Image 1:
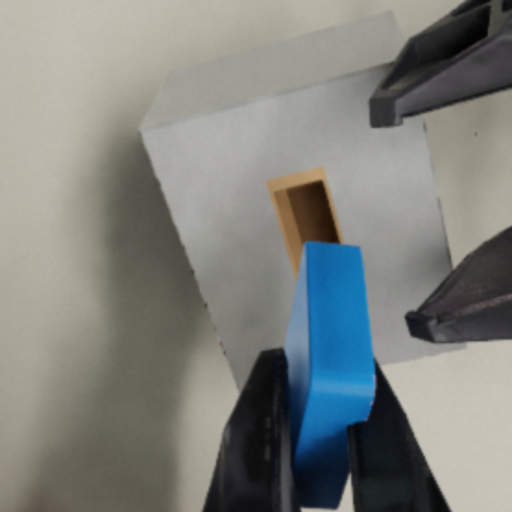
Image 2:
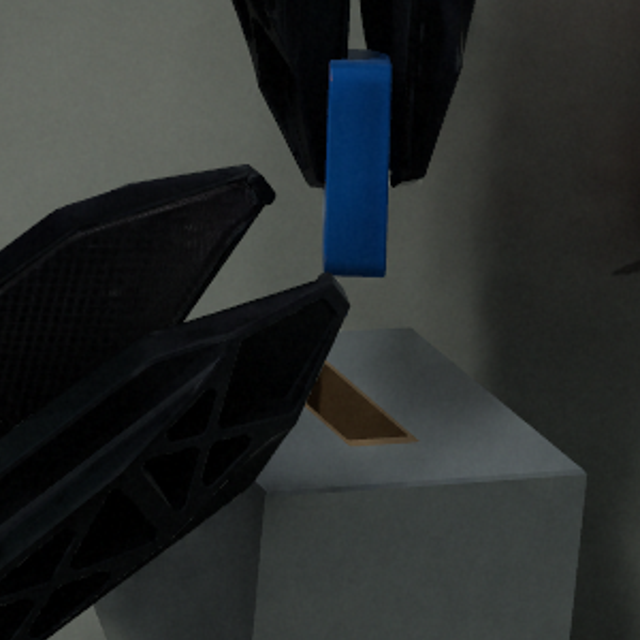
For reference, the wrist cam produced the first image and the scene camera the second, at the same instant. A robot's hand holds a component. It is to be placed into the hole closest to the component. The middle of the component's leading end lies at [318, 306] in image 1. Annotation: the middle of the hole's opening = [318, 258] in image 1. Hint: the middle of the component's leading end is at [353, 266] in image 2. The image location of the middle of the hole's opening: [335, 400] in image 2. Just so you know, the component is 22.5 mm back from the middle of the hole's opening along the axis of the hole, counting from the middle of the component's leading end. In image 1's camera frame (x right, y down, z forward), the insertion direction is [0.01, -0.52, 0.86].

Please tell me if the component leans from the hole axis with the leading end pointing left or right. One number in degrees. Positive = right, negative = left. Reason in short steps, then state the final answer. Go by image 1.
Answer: Leading end at [318, 306]
30 mm back along its center line: [324, 445]
If it were straight, that would be at [320, 414]
The difference has a component of 3.5 px right
At about 6.75 px/mm, that's 3.5 / 6.75 = 0.5 mm
Its tail end leans asin(0.5 / 30) = 1° that way, so its leading end points left
Final answer: -1

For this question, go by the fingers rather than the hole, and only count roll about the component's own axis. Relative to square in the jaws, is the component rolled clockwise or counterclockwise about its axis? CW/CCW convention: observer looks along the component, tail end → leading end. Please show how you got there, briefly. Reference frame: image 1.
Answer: Across its leading end, its midline runs from [292, 304] to [343, 309]
Square in the fingers, that would run from [292, 308] to [344, 304]
So it's rolled about 14° clockwise
Final answer: Clockwise

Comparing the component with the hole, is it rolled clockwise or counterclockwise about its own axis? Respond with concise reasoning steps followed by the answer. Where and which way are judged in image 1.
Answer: Across its leading end, its midline runs from [292, 304] to [343, 309]
Matched to the hole, that would run from [293, 311] to [343, 301]
So it's rolled about 23° clockwise
Final answer: Clockwise

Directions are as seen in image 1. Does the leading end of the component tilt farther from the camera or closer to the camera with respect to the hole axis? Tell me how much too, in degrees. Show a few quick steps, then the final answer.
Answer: Leading end at [318, 306]
30 mm back along its center line: [324, 445]
If it were straight, that would be at [320, 414]
The difference has a component of 33.7 px farther from the camera
At about 5.23 px/mm, that's 33.7 / 5.23 = 6.4 mm
Its tail end leans asin(6.4 / 30) = 12° that way, so its leading end points closer to the camera
Final answer: 12° closer

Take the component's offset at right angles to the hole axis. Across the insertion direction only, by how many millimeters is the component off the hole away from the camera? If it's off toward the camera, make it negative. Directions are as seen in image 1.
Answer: -2.2 mm

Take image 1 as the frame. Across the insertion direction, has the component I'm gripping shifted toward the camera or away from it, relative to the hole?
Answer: It has shifted toward the camera.
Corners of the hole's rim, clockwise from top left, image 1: [272, 191], [323, 179], [360, 319], [315, 329]
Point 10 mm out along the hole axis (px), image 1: [319, 282]
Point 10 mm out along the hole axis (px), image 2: [341, 339]
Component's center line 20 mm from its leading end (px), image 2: [356, 135]
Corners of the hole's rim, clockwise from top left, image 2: [264, 366], [323, 362], [408, 436], [347, 440]
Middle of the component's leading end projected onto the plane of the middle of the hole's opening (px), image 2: [340, 405]
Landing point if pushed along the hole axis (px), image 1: [316, 248]

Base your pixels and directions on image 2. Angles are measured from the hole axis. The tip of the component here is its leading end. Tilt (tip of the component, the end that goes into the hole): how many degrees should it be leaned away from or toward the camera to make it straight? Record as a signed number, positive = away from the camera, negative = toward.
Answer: 12°
